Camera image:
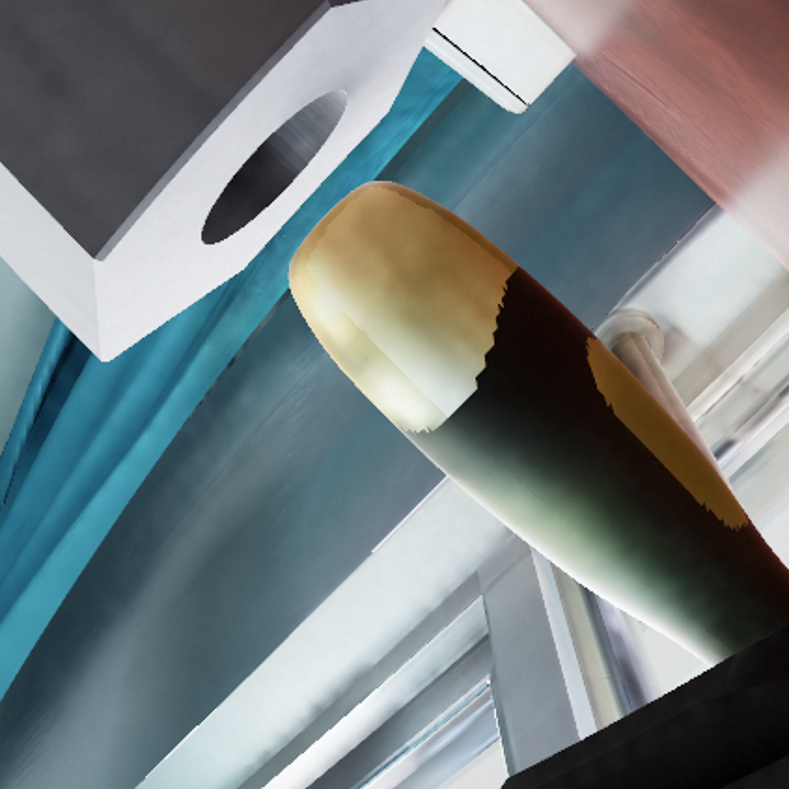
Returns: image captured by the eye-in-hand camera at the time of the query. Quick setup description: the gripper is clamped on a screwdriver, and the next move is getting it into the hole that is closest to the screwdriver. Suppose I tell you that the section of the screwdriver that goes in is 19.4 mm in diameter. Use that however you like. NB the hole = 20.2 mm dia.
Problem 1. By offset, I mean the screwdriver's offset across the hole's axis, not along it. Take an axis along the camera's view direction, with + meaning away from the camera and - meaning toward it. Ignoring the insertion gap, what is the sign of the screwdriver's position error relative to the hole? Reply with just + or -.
+
